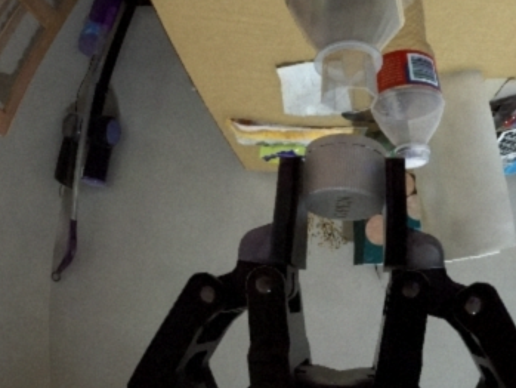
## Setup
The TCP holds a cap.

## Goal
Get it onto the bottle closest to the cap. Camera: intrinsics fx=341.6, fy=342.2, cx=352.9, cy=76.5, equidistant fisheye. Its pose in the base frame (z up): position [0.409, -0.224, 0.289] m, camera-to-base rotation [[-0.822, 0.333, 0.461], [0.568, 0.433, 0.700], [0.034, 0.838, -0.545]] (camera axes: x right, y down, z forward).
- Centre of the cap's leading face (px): (345, 155)
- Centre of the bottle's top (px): (349, 100)
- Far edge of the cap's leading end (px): (346, 174)
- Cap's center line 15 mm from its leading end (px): (343, 191)
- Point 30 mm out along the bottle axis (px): (351, 165)
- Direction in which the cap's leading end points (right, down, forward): [0.04, -0.73, 0.68]
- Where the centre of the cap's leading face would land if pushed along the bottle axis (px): (344, 88)
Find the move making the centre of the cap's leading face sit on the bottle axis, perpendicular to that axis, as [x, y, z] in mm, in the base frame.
[4.1, 9.7, 0.0]
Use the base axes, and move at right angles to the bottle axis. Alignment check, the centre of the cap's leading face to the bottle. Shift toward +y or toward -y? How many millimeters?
9.7 mm +y
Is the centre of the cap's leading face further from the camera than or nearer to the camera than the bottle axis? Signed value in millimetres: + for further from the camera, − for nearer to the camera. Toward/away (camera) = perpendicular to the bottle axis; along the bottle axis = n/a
-10.3
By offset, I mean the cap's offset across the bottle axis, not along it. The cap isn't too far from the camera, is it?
No, it isn't.
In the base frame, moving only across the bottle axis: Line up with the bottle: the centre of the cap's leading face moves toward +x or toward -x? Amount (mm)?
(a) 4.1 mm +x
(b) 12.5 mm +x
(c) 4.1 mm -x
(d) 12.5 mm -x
a
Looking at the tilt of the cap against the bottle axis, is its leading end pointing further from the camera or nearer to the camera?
Further
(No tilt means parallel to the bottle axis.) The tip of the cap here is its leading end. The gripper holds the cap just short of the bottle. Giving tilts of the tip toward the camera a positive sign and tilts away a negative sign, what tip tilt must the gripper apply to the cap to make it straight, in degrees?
+10°
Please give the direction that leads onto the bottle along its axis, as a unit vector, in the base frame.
[0.00, 0.00, -1.00]
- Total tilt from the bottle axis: 11°
